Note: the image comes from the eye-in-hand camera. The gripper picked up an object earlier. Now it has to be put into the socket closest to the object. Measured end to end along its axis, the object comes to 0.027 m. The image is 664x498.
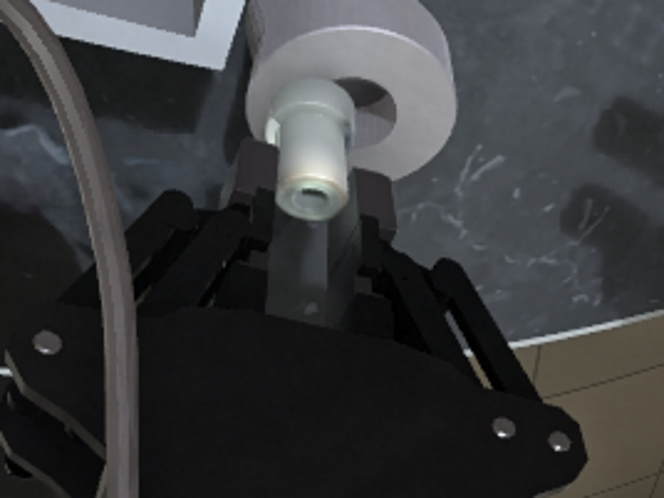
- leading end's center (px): (312, 111)
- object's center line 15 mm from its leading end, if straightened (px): (308, 154)
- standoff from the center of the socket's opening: 0.3 mm
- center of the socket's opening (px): (351, 114)
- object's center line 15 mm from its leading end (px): (307, 155)

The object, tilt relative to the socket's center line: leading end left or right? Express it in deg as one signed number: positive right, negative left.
1
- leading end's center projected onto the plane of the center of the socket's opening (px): (312, 110)

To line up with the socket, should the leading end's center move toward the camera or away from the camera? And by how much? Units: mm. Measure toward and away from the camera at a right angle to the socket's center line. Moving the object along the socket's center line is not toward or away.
0.8 mm away
